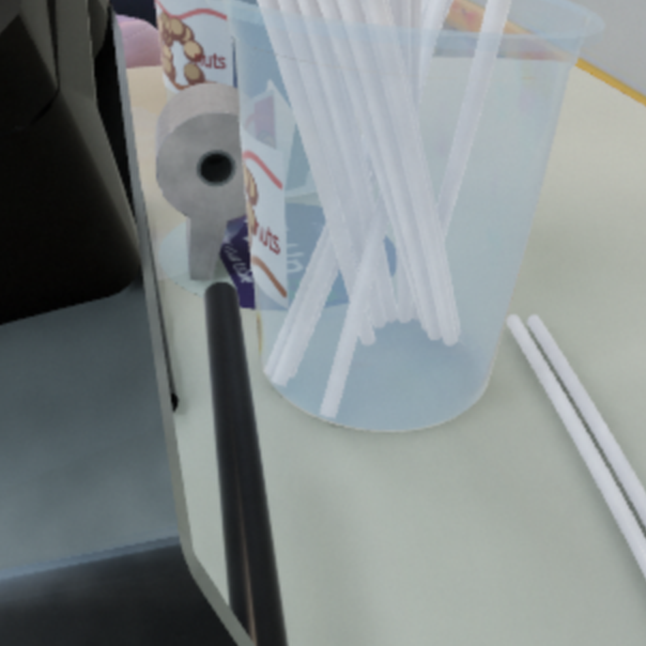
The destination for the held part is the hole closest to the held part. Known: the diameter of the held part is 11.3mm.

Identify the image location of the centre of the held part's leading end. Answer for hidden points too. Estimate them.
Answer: [220, 297]

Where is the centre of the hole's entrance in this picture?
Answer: [216, 168]

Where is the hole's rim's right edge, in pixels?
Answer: [232, 166]

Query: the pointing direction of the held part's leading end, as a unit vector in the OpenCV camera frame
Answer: [-0.08, -0.65, 0.75]

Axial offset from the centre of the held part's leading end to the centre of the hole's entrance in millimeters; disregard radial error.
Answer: Unclear from this far: roughly 93 to 133 mm. A closer look would settle it.

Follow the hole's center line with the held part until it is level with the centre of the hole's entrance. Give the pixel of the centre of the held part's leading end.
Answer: [202, 170]
